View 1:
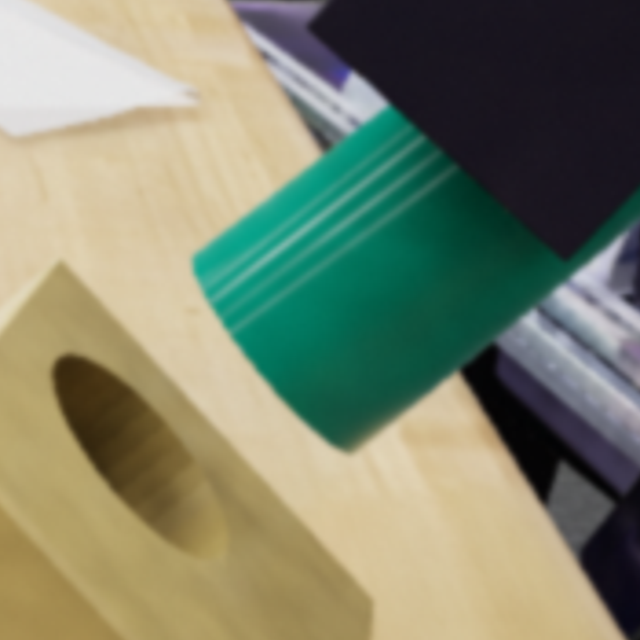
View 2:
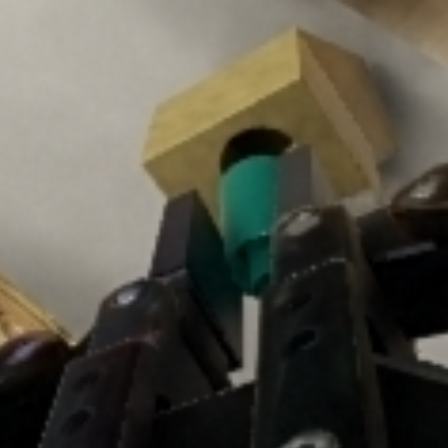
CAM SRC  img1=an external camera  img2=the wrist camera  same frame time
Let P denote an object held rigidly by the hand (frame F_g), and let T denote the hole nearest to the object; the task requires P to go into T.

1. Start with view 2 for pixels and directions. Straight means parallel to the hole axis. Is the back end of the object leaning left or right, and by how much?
Right, 4°
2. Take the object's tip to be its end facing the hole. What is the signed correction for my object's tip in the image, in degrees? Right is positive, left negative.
4°
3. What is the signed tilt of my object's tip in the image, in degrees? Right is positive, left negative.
-4°
